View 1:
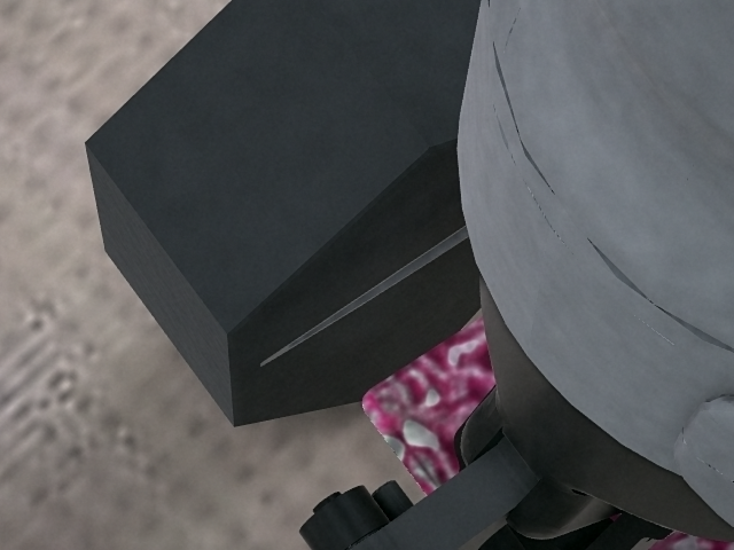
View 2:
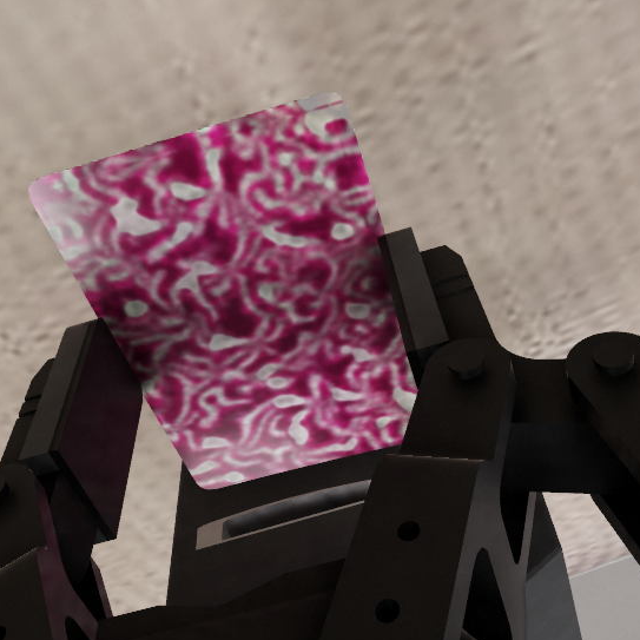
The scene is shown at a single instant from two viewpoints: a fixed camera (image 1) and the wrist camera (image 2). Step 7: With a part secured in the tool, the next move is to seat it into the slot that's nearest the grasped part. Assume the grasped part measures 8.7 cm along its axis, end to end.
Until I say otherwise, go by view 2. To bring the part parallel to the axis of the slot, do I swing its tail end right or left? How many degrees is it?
Left, 1 degree
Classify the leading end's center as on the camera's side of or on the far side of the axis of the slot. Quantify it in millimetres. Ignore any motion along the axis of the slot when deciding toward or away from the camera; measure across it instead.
Camera's side, 3.4 mm
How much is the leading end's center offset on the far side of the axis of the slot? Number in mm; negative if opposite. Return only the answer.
-3.4
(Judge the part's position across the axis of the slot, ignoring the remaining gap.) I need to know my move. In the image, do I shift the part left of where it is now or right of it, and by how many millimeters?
Right of it, 1.9 mm
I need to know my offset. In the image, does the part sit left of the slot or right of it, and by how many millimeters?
Left of it, 1.9 mm
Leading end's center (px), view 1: [475, 320]
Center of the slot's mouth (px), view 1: [418, 263]
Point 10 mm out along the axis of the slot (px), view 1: [447, 301]
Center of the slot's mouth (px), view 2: [345, 494]
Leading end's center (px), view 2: [321, 462]
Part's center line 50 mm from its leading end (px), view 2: [249, 300]
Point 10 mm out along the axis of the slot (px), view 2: [333, 469]
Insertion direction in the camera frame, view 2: [0.29, 0.79, 0.53]
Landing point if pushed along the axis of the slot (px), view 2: [342, 508]
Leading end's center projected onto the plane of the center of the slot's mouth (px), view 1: [423, 254]
